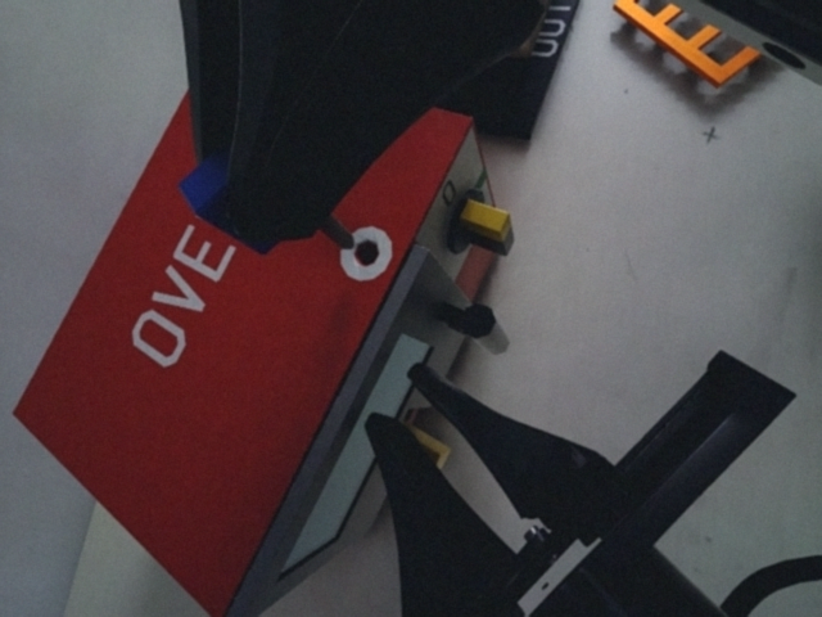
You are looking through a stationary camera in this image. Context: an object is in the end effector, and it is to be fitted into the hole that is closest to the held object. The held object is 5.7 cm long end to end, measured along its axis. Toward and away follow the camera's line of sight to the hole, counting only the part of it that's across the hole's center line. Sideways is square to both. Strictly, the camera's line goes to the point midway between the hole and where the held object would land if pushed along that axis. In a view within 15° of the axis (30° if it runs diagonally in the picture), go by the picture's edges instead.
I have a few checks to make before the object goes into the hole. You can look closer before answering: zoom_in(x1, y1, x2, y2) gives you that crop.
zoom_in(280, 180, 410, 310)
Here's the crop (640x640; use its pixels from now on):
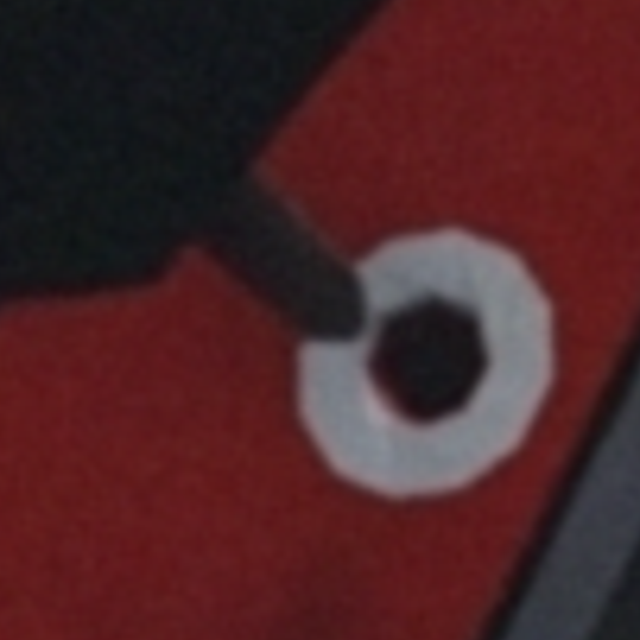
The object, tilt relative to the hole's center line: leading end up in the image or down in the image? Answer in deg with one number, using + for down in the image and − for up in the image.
3
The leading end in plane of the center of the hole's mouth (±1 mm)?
no
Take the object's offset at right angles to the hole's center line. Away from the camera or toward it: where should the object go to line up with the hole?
Toward it
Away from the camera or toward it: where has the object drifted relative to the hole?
Away from it
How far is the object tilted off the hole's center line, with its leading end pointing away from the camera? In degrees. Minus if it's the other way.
0
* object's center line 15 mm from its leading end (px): (257, 237)
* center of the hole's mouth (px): (423, 362)
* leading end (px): (353, 328)
